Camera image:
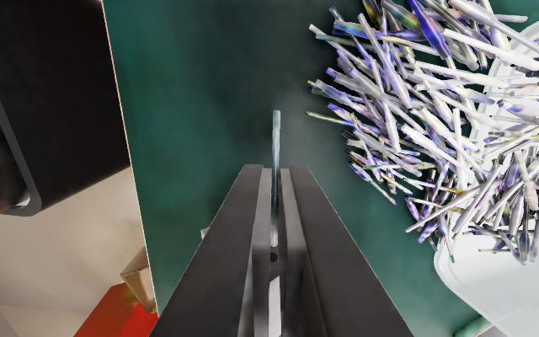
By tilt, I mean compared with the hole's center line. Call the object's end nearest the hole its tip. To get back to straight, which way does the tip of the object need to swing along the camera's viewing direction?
Away from the camera
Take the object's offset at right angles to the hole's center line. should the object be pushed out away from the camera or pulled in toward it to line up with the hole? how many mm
pushed out away from the camera, 9 mm
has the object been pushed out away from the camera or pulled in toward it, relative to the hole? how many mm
pulled in toward the camera, 9 mm
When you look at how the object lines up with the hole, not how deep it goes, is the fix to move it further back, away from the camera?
Yes
